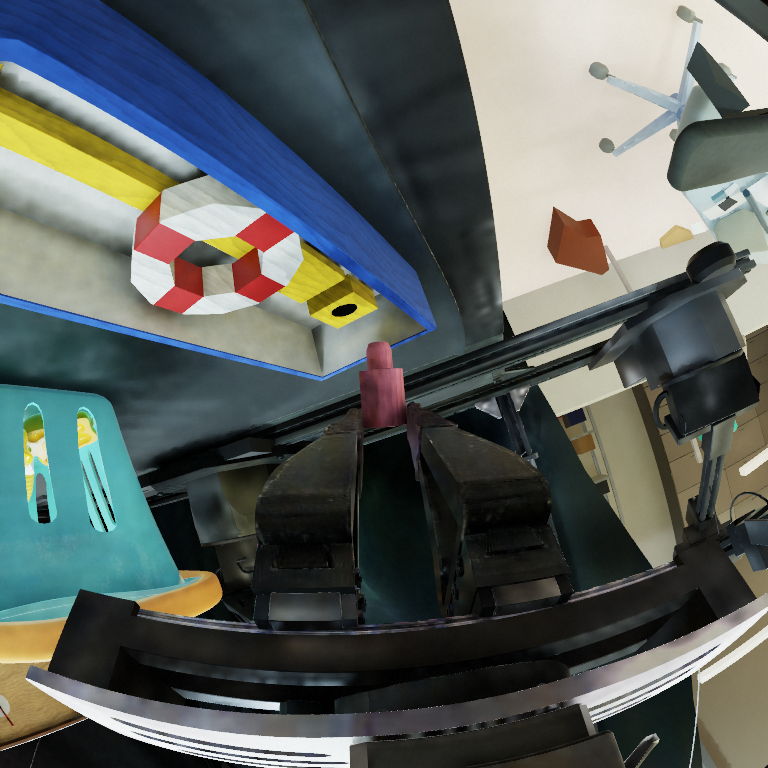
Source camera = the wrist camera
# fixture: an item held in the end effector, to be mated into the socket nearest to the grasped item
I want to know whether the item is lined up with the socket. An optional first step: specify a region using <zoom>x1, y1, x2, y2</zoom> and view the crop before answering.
<zoom>260, 250, 460, 450</zoom>
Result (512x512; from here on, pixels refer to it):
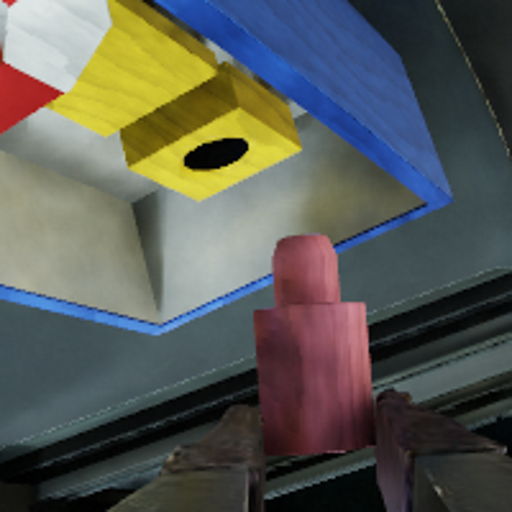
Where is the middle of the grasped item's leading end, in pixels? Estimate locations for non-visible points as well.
[302, 237]
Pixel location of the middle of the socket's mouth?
[217, 158]
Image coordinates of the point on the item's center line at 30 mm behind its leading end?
[317, 430]
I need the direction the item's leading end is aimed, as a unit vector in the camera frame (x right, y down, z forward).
[-0.08, -1.00, 0.04]
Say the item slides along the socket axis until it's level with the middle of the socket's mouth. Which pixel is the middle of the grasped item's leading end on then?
[270, 133]
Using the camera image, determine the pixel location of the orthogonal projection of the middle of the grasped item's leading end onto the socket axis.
[246, 262]
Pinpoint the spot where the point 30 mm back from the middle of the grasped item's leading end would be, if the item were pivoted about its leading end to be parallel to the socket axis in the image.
[357, 420]
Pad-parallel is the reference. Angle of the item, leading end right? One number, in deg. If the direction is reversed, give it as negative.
-2.6
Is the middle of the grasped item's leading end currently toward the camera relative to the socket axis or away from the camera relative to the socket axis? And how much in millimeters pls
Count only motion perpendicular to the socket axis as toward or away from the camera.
Toward, 3 mm
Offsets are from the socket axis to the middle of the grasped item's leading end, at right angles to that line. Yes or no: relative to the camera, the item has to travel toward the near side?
No
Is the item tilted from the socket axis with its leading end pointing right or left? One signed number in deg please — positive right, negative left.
11.9
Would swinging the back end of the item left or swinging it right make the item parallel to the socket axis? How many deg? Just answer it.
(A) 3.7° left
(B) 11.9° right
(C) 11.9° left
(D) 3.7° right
B
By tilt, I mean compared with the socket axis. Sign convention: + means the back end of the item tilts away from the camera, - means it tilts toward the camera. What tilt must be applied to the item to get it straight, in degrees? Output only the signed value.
-12.9
